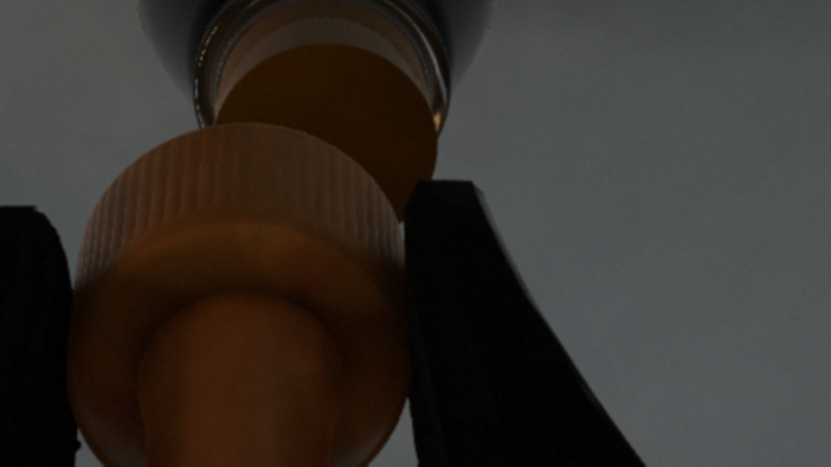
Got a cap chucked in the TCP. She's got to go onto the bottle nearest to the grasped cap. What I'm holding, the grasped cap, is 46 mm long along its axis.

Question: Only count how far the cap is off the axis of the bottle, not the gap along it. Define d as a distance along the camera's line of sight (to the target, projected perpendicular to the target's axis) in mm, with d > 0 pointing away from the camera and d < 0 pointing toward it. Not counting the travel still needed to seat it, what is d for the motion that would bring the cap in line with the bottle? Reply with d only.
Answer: -2.8
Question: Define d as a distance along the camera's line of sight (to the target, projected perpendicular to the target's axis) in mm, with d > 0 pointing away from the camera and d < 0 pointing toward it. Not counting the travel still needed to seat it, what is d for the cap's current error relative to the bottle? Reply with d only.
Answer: 2.8
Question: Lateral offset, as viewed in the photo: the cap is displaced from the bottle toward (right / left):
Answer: Left
